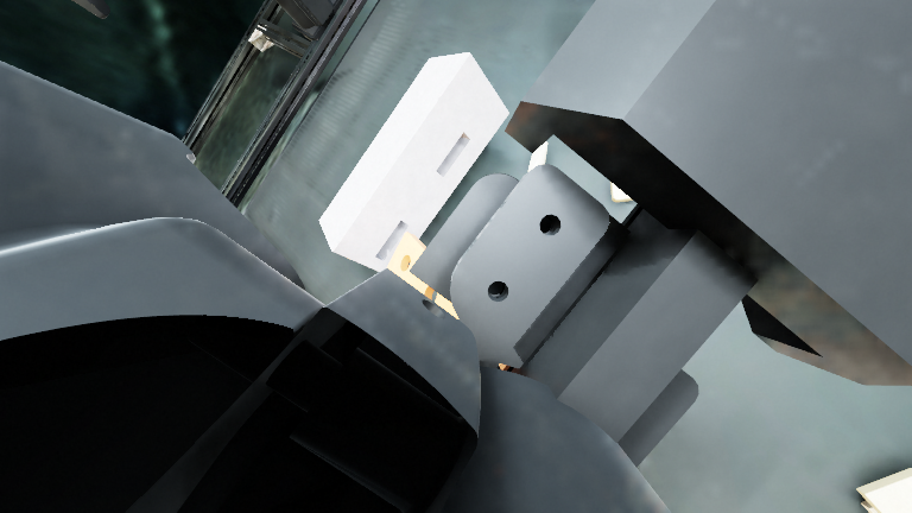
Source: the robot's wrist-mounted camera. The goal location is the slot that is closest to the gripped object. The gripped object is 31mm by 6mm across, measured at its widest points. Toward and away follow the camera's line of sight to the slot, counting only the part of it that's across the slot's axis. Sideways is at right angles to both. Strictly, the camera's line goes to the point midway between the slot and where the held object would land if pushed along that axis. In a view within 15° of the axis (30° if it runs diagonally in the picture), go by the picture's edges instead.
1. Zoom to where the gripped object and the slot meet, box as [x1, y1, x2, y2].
[340, 180, 490, 330]
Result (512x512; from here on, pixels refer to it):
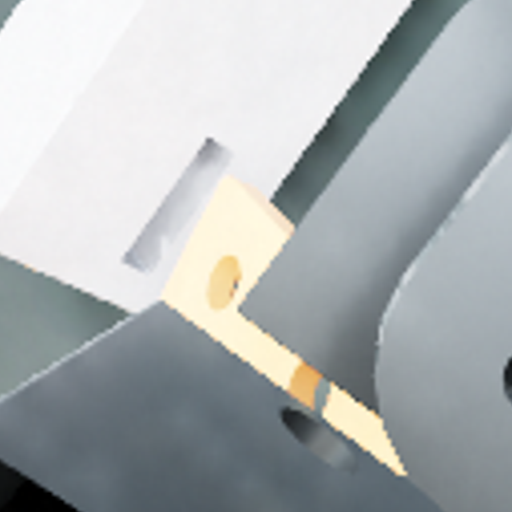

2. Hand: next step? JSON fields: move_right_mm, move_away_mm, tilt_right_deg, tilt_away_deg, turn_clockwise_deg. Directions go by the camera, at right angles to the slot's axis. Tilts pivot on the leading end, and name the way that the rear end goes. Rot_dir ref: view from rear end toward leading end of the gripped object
{"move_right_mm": 0.3, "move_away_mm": -0.3, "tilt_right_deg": 1, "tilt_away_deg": 0, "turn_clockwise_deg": 8}
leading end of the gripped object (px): (203, 240)
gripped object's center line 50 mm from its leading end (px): (310, 375)
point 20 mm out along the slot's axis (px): (212, 249)
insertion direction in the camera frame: [-0.51, -0.46, 0.73]
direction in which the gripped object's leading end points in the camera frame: [-0.50, -0.46, 0.73]
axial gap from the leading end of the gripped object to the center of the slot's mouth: 15 mm
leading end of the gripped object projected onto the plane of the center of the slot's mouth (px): (177, 208)
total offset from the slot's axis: 0 mm
